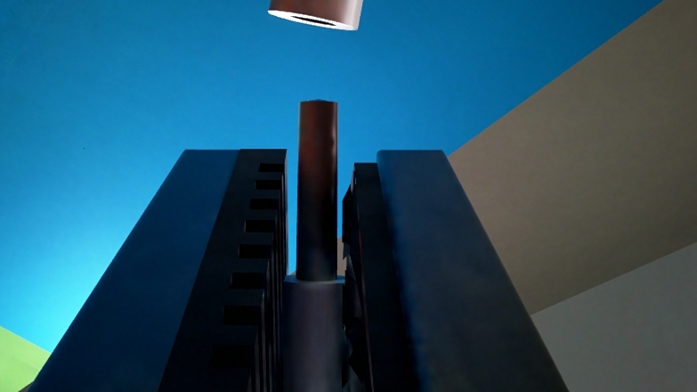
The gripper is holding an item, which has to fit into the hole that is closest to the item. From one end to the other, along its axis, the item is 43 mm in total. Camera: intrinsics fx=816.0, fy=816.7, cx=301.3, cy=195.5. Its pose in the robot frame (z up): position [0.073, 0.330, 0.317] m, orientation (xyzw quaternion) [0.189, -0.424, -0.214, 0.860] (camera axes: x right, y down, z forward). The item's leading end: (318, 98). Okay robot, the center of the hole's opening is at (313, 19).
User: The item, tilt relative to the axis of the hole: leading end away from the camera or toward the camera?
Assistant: away
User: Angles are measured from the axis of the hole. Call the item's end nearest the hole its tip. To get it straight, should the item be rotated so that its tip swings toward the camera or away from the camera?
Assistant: Toward the camera
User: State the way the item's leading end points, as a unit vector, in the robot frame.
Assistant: [-0.18, -0.84, -0.51]
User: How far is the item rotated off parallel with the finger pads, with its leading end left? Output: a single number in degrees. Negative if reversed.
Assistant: 0
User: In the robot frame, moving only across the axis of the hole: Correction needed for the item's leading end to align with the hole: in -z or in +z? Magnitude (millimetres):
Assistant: 6.1 mm -z
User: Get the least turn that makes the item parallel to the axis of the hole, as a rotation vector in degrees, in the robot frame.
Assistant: [-9, -4, 10]
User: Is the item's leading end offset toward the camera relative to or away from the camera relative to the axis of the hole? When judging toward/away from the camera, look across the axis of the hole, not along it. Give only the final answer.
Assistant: away
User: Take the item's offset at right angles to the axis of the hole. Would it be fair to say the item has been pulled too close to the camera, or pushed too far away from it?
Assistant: pushed
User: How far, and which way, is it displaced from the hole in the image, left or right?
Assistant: 1.8 mm right
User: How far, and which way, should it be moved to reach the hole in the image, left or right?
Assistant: 1.8 mm left
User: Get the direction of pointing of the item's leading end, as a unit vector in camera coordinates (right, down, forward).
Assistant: [0.01, -1.00, -0.02]
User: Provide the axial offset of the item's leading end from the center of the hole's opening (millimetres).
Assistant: 5.0
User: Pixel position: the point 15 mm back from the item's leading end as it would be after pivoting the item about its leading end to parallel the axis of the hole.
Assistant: (275, 274)
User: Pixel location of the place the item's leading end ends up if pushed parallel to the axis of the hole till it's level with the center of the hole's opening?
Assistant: (333, 38)
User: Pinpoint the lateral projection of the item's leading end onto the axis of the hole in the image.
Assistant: (296, 89)
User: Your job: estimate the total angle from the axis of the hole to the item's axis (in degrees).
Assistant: 14
